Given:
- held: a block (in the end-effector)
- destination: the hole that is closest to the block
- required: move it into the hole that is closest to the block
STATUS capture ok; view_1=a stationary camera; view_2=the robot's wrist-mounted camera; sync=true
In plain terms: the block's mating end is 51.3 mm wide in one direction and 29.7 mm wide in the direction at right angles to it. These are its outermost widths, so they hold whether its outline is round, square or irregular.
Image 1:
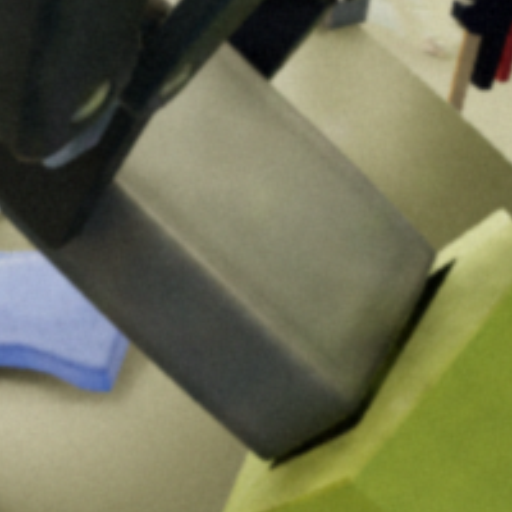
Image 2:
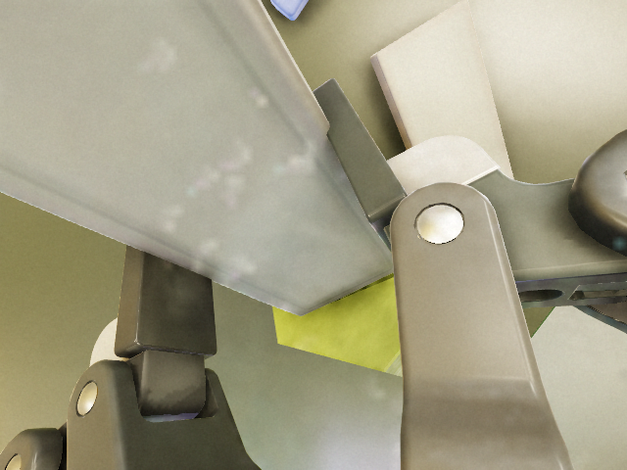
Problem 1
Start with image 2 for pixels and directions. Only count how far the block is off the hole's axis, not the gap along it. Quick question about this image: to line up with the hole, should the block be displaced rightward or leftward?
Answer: It should be displaced rightward.
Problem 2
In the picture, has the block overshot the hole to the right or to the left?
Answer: It has overshot to the left.
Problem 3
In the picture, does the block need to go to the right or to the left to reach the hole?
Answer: It needs to go to the right.
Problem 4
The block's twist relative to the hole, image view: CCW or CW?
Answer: CCW
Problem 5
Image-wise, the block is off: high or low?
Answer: Low
